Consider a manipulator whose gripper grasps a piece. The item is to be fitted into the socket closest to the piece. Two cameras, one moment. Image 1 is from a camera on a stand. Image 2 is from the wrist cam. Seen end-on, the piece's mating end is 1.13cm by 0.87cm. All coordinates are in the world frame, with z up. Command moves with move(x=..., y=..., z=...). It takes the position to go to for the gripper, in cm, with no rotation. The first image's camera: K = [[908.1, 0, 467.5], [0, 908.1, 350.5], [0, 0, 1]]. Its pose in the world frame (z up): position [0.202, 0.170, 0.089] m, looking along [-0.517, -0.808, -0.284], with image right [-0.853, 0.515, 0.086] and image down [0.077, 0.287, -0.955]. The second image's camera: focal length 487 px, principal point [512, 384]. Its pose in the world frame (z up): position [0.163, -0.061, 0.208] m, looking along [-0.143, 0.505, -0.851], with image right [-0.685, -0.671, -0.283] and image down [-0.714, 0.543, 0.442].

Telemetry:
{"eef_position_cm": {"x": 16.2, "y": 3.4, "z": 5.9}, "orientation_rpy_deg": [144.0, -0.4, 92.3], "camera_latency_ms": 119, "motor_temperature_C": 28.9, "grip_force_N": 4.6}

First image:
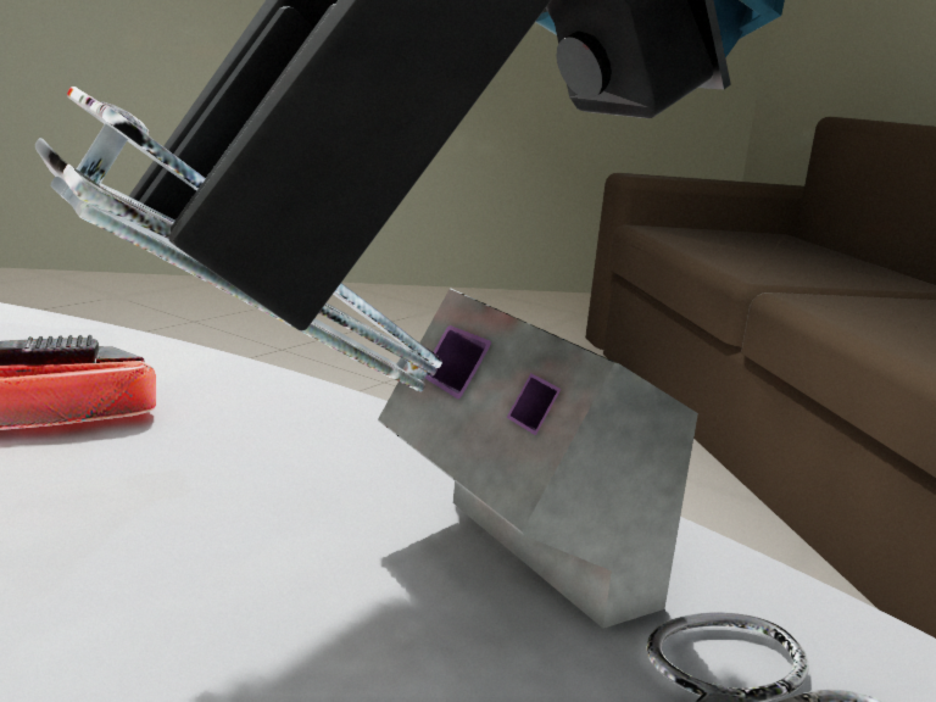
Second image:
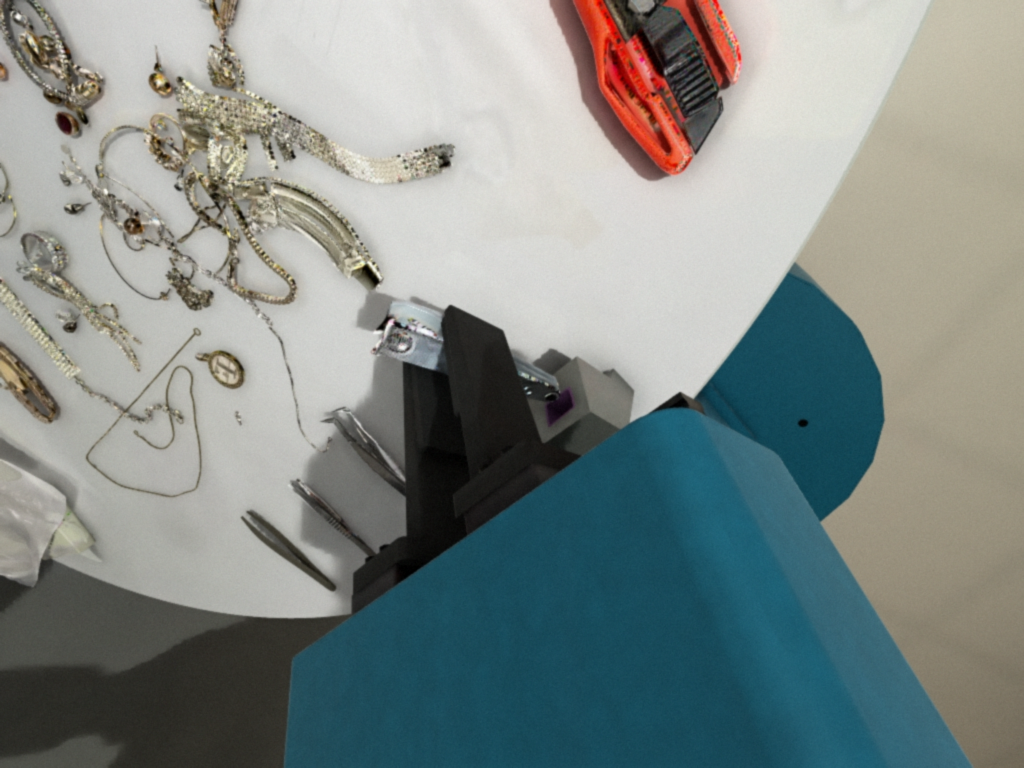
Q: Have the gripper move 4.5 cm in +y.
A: move(x=16.2, y=7.9, z=5.9)
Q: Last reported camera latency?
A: 119 ms
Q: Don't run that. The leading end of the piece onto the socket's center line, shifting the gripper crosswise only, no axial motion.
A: move(x=16.0, y=3.6, z=6.3)
